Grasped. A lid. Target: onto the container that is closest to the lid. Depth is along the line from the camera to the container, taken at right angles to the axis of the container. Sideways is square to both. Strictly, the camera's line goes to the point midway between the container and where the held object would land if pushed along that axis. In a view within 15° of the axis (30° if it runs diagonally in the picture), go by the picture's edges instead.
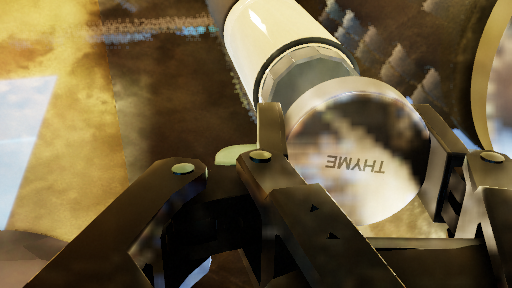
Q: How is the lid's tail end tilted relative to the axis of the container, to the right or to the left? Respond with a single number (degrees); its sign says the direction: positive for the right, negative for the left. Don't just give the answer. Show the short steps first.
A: Leading end at (347, 144)
10 mm back along its center line: (354, 159)
If it were straight, that would be at (359, 161)
The difference has a component of 3.4 px to the left
At about 3.53 px/mm, that's 3.4 / 3.53 = 1.0 mm
Its tail end leans asin(1.0 / 10) = 6° that way, so its leading end points to the right
Answer: -6

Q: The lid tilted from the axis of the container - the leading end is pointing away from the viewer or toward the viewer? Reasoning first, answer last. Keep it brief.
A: Leading end at (347, 144)
10 mm back along its center line: (354, 159)
If it were straight, that would be at (359, 161)
The difference has a component of 4.2 px toward the viewer
At about 2.77 px/mm, that's 4.2 / 2.77 = 1.5 mm
Its tail end leans asin(1.5 / 10) = 9° that way, so its leading end points away from the viewer
Answer: Away

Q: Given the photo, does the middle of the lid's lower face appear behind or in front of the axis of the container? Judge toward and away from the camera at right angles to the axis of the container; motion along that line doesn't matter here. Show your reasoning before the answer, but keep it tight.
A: Leading end at (347, 144), container at (315, 102)
Gap along the axis ≈ 38.4 mm
Pushed straight on, it lands at (310, 94)
Its miss has a component of 9.5 px toward the viewer
Scale that way ≈ 2.36 px/mm
Offset = 9.5 / 2.36 = 4.0 mm
Answer: In front

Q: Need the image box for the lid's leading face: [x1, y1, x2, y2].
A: [276, 76, 418, 205]

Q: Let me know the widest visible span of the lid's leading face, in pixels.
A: 145

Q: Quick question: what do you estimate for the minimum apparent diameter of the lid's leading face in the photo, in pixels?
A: 127

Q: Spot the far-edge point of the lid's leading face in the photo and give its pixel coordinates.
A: (382, 194)

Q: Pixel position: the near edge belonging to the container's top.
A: (288, 65)

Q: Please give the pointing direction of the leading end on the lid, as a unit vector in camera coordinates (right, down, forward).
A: [-0.03, -0.43, 0.90]
